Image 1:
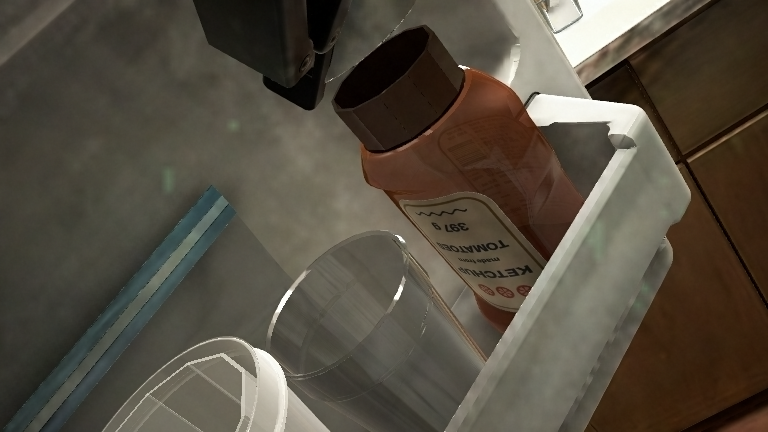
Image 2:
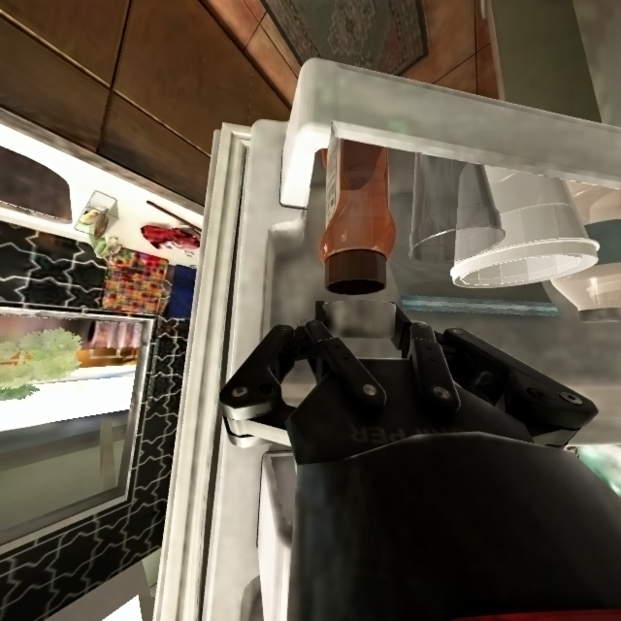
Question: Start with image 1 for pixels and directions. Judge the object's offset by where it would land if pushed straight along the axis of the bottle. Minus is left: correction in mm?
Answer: -0.7 mm
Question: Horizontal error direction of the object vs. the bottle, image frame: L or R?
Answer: R
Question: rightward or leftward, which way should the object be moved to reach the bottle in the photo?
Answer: leftward
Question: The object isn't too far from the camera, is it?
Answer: No, it isn't.
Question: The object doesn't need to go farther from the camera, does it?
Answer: Yes, it does.
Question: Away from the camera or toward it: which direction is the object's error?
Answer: Toward the camera.
